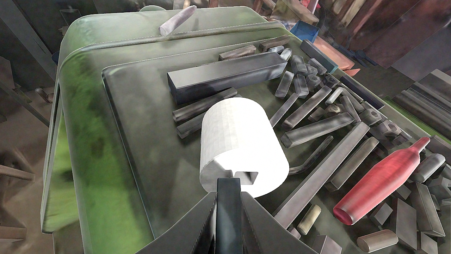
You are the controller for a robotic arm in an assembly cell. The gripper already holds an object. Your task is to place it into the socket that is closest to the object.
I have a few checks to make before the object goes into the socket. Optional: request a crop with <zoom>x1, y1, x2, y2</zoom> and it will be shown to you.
<zoom>120, 94, 280, 254</zoom>
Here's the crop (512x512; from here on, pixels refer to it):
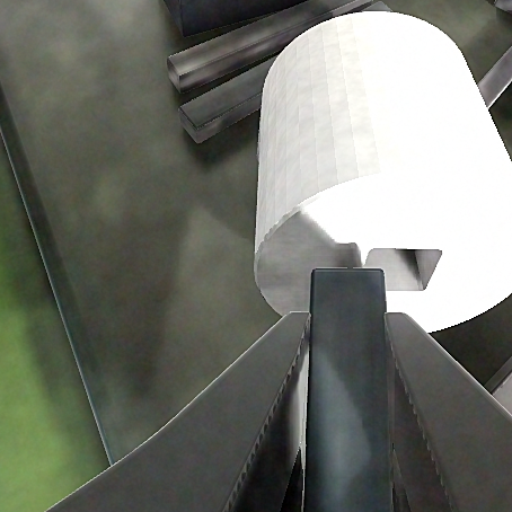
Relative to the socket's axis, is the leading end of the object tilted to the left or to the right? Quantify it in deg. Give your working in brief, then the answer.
Leading end at (347, 279)
20 mm back along its center line: (348, 450)
If it were straight, that would be at (365, 440)
The difference has a component of 19.8 px to the left
At about 8.83 px/mm, that's 19.8 / 8.83 = 2.2 mm
Its back end leans asin(2.2 / 20) = 6° that way, so its leading end points to the right
=> right, 6°
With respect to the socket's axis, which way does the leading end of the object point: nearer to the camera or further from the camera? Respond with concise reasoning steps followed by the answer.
If it were straight, the object would be seen about 58° from end-on
It's seen about 71° from end-on
Its back end leans 71 - 58 = 13° further from the camera, so its leading end points nearer to the camera
=> nearer
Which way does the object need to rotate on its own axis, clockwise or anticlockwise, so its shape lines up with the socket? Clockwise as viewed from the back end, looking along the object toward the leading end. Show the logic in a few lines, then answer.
Across its leading end, its midline runs from (312, 279) to (383, 279)
Matched to the socket, that would run from (312, 276) to (382, 281)
So it's rolled about 10° anticlockwise
=> clockwise
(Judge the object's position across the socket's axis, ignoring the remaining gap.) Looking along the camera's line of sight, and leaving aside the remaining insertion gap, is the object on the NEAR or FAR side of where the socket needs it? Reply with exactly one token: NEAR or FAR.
NEAR
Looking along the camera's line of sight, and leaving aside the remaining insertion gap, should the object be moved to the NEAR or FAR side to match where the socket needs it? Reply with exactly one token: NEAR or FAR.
FAR
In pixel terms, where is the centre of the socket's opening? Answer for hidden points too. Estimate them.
(398, 270)
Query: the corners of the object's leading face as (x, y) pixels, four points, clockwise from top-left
(310, 265), (385, 266), (381, 290), (314, 290)
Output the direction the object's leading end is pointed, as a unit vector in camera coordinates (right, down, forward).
[0.01, -0.80, 0.60]
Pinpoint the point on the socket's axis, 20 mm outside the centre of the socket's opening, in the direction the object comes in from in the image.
(426, 414)
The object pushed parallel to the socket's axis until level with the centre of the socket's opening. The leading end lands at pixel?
(345, 255)
